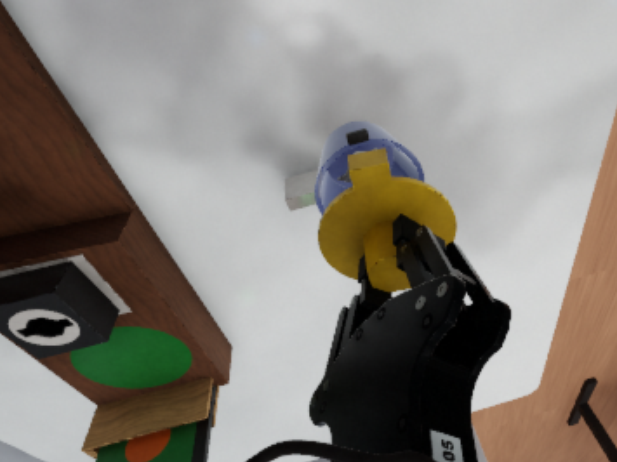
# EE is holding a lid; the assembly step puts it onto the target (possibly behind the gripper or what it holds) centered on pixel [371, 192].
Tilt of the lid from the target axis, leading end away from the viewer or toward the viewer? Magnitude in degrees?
Toward, 3°
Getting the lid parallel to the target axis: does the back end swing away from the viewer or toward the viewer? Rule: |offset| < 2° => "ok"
Toward
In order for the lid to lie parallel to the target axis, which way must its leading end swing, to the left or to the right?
Left
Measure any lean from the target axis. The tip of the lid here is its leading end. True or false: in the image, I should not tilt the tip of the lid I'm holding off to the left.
False
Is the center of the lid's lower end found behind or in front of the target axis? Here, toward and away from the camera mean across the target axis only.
In front
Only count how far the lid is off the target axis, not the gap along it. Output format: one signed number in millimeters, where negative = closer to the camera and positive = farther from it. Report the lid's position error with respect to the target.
-6.2
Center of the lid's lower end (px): [386, 222]
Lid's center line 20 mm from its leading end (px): [390, 249]
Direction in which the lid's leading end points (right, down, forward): [-0.14, -0.72, 0.68]
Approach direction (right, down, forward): [-0.24, -0.65, 0.72]
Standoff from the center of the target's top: 41.1 mm
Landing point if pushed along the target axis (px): [371, 182]
